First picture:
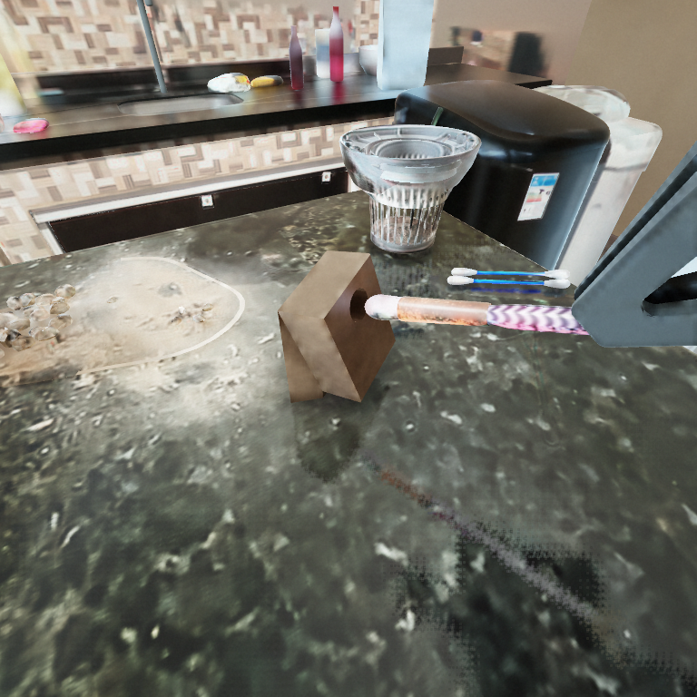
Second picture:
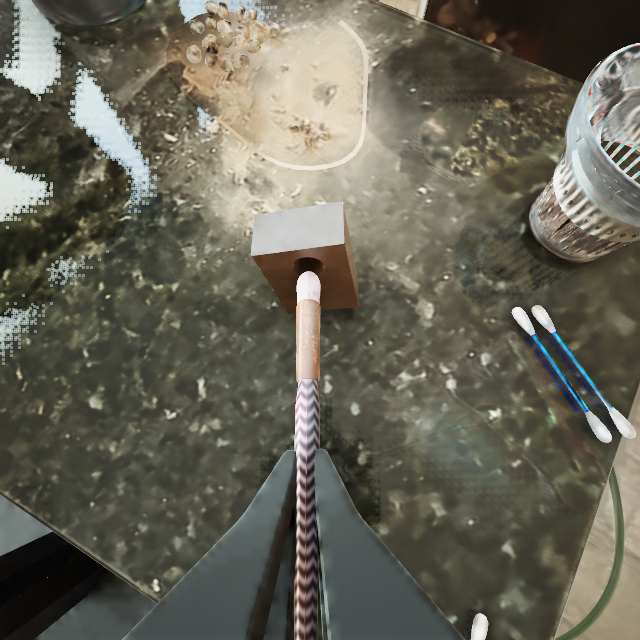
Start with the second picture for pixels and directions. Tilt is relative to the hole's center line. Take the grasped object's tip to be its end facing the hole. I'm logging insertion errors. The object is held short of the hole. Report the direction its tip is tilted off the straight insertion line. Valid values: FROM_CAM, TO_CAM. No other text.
FROM_CAM
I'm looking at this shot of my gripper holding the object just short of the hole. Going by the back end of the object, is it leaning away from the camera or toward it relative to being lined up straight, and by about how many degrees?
Toward the camera, 4°
